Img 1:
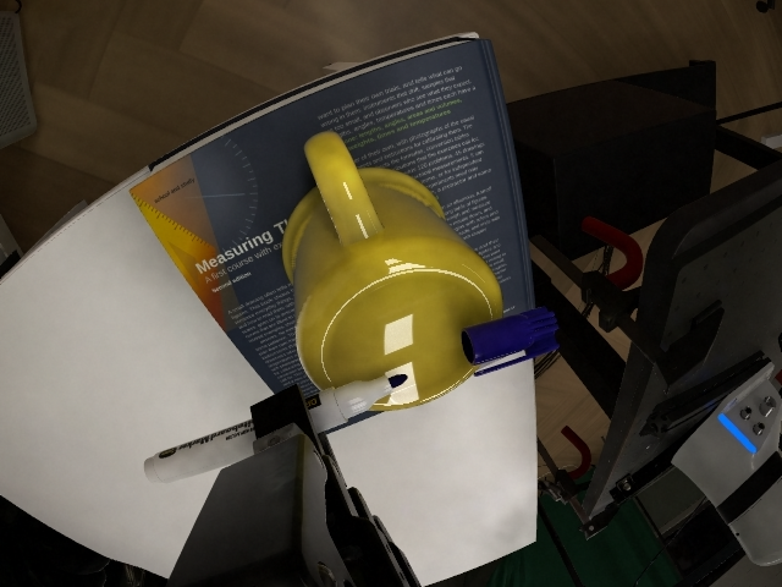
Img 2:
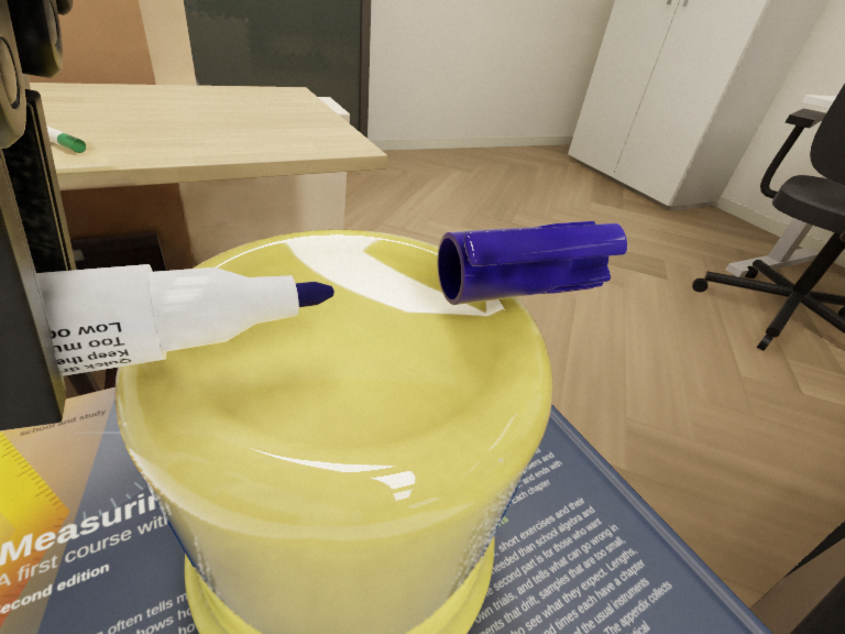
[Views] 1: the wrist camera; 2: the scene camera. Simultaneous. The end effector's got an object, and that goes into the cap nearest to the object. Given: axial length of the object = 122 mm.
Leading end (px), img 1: (407, 376)
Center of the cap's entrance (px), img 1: (467, 347)
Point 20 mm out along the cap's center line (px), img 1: (418, 360)
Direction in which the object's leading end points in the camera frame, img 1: [0.92, -0.38, 0.10]
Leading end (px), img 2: (334, 290)
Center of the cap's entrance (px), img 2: (449, 269)
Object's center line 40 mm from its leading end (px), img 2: (65, 323)
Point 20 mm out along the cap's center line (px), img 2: (357, 278)
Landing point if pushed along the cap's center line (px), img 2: (459, 277)
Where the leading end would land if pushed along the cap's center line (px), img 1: (468, 359)
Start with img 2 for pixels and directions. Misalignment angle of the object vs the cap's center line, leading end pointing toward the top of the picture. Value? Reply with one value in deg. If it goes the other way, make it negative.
1
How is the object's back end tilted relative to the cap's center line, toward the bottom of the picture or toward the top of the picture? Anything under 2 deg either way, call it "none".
none
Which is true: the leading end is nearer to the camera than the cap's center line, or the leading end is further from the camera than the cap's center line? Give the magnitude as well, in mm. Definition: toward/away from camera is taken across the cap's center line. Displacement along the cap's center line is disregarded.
Nearer, 5.5 mm
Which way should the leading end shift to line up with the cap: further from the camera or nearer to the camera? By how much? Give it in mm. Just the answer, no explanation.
Further, 5.5 mm
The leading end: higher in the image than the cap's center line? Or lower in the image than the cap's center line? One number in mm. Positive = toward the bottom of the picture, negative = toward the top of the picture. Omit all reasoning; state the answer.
2.0
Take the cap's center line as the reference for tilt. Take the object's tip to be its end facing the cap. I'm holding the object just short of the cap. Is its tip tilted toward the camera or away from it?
Away from the camera.
